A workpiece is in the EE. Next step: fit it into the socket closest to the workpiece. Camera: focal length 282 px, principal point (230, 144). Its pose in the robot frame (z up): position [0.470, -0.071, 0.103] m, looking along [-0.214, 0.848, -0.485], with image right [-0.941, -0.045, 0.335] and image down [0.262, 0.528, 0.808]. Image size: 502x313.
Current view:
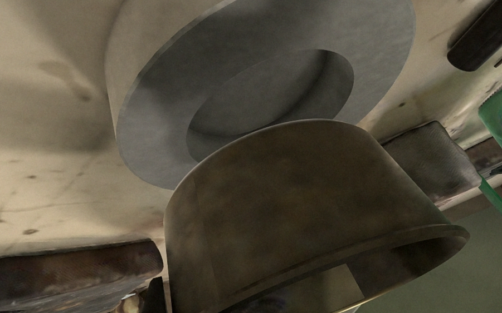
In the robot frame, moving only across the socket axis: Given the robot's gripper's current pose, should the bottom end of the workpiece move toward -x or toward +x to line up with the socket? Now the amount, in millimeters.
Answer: -x, 17 mm

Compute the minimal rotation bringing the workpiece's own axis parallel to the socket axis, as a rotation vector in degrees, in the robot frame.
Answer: [-10, -4, 0]

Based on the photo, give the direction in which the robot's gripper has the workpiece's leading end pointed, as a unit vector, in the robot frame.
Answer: [-0.07, 0.17, -0.98]

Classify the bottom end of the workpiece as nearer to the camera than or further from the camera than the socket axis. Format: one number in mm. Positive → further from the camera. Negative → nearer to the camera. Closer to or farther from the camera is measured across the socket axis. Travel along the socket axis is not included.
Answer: -13

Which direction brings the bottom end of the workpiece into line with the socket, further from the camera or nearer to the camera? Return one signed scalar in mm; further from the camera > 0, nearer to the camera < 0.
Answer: 13

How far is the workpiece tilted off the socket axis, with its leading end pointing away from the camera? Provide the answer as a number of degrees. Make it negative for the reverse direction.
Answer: 10.6

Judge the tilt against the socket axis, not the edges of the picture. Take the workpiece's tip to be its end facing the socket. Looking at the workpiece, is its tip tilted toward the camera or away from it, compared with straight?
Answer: away
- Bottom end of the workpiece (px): (270, 194)
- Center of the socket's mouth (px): (271, 122)
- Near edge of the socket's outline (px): (250, 66)
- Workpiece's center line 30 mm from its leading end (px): (306, 275)
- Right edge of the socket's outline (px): (353, 81)
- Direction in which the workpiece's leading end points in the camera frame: [-0.27, -0.72, 0.64]
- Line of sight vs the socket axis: 60.4 degrees
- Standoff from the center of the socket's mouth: 35 mm
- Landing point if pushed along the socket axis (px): (238, 122)
